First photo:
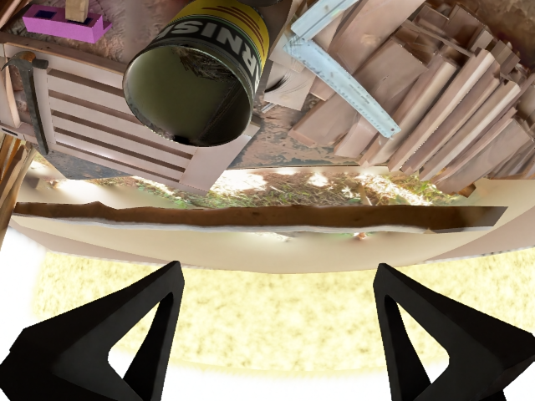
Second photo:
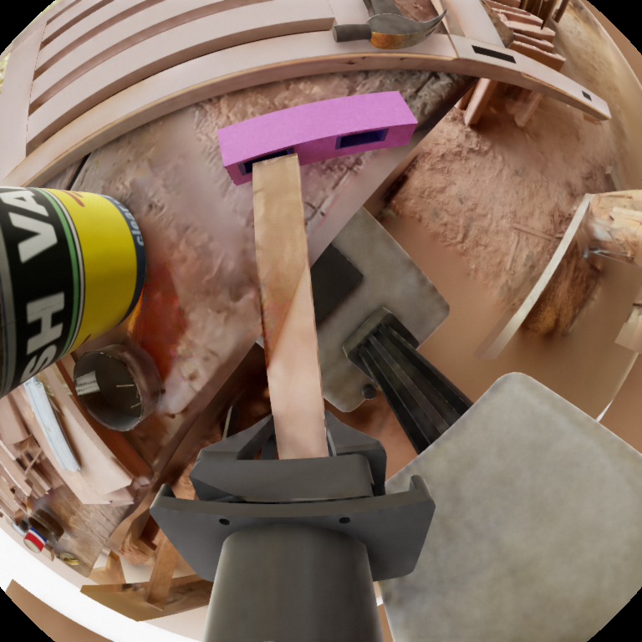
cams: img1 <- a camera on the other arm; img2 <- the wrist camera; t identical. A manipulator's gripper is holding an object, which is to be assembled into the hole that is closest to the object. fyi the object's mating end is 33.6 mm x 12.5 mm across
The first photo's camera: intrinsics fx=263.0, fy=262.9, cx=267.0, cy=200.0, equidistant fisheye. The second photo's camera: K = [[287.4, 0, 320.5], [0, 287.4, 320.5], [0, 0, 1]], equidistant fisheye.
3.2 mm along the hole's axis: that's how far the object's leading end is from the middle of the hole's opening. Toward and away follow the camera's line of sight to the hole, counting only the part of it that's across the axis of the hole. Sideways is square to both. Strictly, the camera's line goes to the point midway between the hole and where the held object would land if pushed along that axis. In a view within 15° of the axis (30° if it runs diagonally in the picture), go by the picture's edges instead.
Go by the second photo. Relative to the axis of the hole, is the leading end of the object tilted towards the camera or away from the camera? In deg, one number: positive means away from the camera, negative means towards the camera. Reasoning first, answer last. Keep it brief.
If it were straight, the object would be seen about 55° from end-on
It's seen about 55° from end-on
Its back end leans 55 - 55 = 0°
Answer: 0

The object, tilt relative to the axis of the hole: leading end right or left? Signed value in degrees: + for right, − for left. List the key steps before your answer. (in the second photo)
Leading end at (276, 161)
50 mm back along its center line: (280, 220)
If it were straight, that would be at (293, 218)
The difference has a component of 13.5 px left
At about 1.48 px/mm, that's 13.5 / 1.48 = 9.1 mm
Its back end leans asin(9.1 / 50) = 10° that way, so its leading end points right
Answer: 10

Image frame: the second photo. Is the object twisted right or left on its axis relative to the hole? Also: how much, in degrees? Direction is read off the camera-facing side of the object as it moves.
Left, 6 degrees

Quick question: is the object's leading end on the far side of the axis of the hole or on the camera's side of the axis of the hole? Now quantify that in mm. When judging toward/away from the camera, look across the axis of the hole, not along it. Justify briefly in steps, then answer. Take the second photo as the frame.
The second photo: leading end at (276, 161), hole at (266, 161)
The first photo: leading end at (76, 18), hole at (80, 19)
Let g be the gap along the axis, d the offset away from the second photo's camera, and s the offset to the right in the second photo
s ≈ 6.5 mm
In the second photo it looks 2.0 mm out along the axis: 0.81 g + 0.58 d - 0.01 s = 2.0
In the first photo it looks -5.6 mm across the axis (right is positive): 0.63 d - 0.78 s = -5.6
Solving: g = 3.2 mm, d = -0.8 mm
Answer: Camera's side, 0.8 mm
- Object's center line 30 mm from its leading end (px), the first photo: (76, 5)
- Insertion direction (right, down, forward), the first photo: [-0.42, 0.14, 0.89]
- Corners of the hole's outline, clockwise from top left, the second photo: (241, 163), (288, 149), (290, 159), (246, 173)
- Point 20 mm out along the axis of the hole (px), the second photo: (273, 182)
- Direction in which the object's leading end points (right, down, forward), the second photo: [-0.11, -0.99, 0.05]
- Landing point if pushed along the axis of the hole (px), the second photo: (275, 158)
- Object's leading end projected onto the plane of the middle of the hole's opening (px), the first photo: (76, 19)
